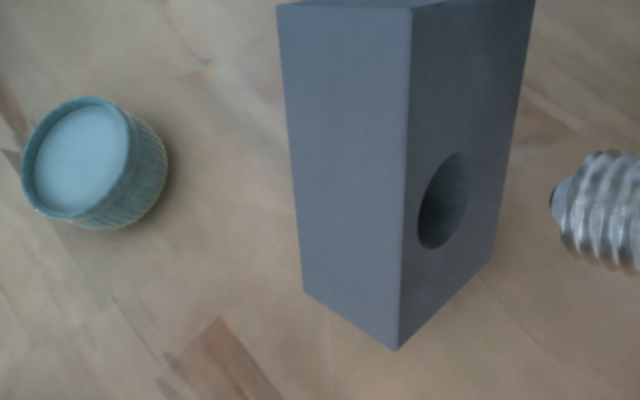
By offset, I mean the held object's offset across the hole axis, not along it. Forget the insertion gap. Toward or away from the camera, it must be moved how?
Toward the camera
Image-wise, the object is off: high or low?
High
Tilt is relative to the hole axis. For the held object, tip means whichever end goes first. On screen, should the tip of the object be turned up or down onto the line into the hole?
up
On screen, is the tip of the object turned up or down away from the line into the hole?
down
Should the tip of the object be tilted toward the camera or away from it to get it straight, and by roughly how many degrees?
Toward the camera, 10.1°
